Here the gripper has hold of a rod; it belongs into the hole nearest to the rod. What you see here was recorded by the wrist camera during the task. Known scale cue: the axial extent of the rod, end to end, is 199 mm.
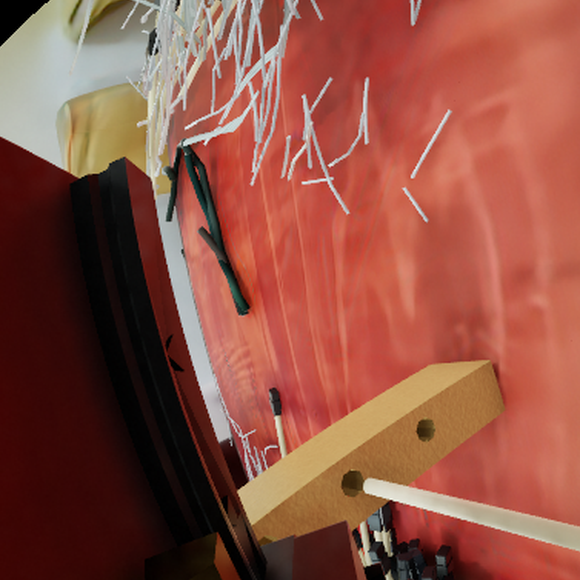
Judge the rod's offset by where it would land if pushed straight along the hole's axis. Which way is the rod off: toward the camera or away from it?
Toward the camera, 1.5 mm.

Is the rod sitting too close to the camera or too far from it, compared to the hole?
Too close

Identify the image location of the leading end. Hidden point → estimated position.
(369, 485)

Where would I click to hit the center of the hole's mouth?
(352, 483)

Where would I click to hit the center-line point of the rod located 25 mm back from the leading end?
(422, 498)

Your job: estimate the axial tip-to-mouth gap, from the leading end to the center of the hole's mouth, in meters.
0.0120

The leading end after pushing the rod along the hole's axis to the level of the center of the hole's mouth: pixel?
(349, 481)

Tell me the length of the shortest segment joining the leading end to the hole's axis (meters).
0.0015
